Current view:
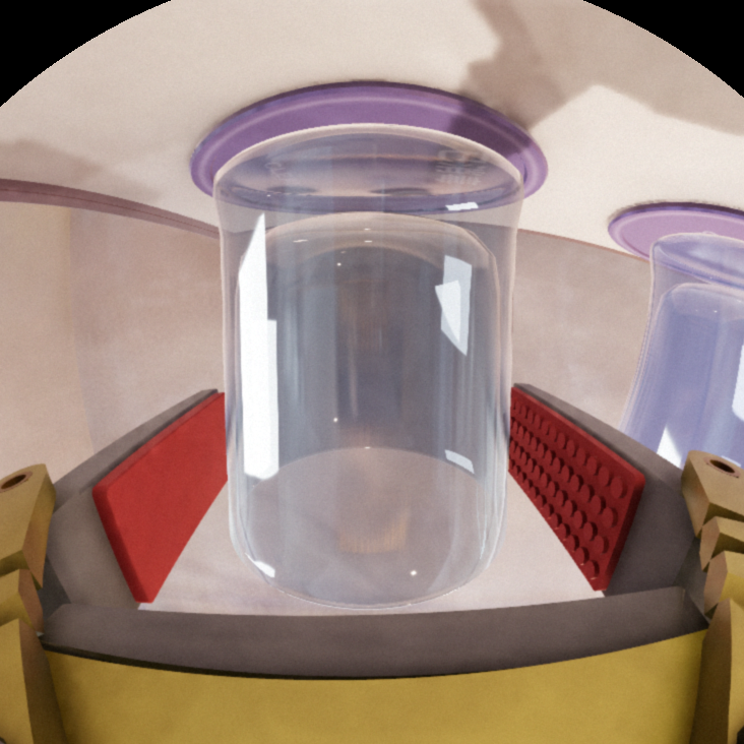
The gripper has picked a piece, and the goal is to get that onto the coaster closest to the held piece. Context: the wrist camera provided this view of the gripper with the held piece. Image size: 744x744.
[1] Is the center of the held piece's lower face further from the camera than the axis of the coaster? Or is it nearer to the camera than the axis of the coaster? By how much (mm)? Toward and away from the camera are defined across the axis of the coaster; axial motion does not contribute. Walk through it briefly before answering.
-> Leading end at (369, 171), coaster at (368, 173)
Gap along the axis ≈ 7.4 mm
Pushed straight on, it lands at (369, 143)
Its miss has a component of 30.3 px nearer to the camera
Scale that way ≈ 1.49 px/mm
Offset = 30.3 / 1.49 = 20.3 mm
Answer: Nearer, 20.3 mm
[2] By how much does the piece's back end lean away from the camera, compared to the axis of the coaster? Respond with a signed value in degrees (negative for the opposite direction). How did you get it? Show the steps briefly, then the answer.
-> If it were straight, the piece would be seen about 68° from end-on
It's seen about 74° from end-on
Its back end leans 74 - 68 = 6° further from the camera, so its leading end points nearer to the camera
Answer: 6
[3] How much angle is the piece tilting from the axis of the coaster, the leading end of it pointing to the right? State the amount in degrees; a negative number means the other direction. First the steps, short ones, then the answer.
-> Leading end at (369, 171)
50 mm back along its center line: (367, 385)
If it were straight, that would be at (367, 390)
The difference has a component of 0.4 px to the right
At about 4.43 px/mm, that's 0.4 / 4.43 = 0.1 mm
Its back end leans asin(0.1 / 50) = 0° that way
Answer: 0
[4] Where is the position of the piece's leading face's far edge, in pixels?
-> (368, 198)
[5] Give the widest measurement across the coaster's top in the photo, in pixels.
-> 361 px
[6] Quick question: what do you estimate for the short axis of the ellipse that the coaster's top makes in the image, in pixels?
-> 127 px
